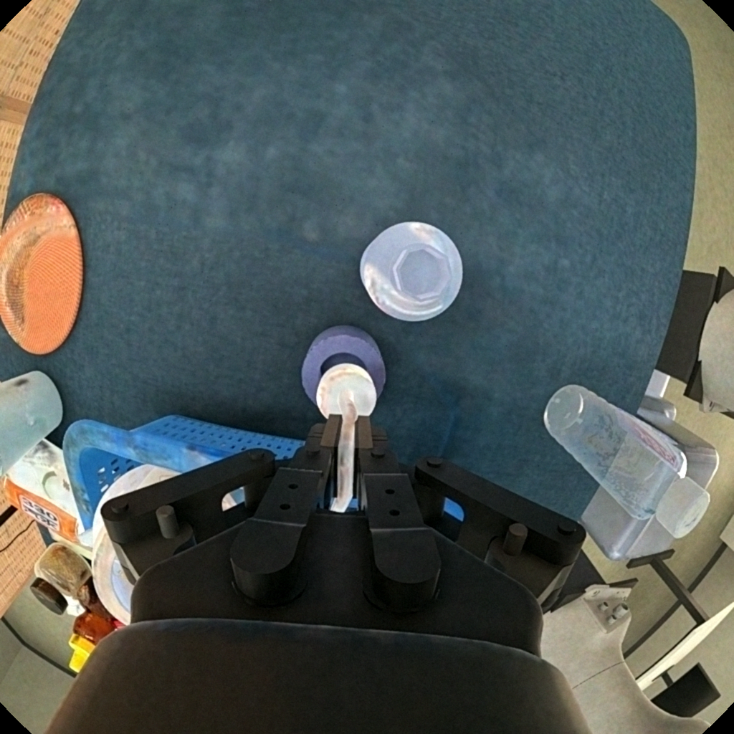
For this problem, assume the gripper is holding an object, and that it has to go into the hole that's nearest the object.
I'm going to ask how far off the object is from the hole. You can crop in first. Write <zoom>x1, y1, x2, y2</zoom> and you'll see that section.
<zoom>220, 290, 400, 470</zoom>
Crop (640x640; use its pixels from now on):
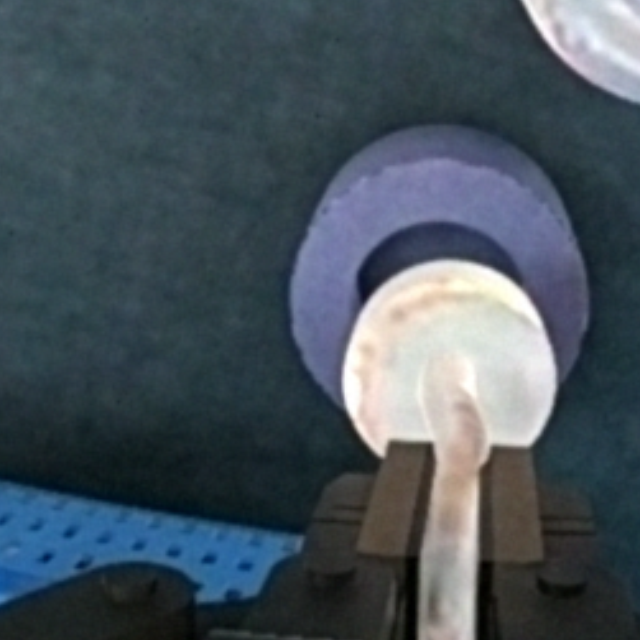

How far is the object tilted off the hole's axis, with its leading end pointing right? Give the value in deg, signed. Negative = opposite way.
0

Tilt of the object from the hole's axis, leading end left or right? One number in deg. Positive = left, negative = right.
0

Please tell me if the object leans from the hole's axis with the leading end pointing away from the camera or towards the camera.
Away

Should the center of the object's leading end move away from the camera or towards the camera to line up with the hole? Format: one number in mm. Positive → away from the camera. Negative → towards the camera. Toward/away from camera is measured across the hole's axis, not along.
3.0

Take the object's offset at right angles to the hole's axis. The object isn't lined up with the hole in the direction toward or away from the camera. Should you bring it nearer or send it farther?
Farther
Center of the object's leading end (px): (449, 354)
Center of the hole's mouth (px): (438, 307)
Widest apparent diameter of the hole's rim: 178 px
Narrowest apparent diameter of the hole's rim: 167 px
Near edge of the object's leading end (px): (452, 259)
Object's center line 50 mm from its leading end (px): (449, 466)
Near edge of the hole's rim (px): (441, 220)
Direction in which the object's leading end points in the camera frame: [-0.06, -0.20, 0.98]
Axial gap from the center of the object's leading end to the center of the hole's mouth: 31.7 mm
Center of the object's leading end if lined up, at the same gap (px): (435, 371)
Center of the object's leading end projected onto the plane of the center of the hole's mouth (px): (450, 292)
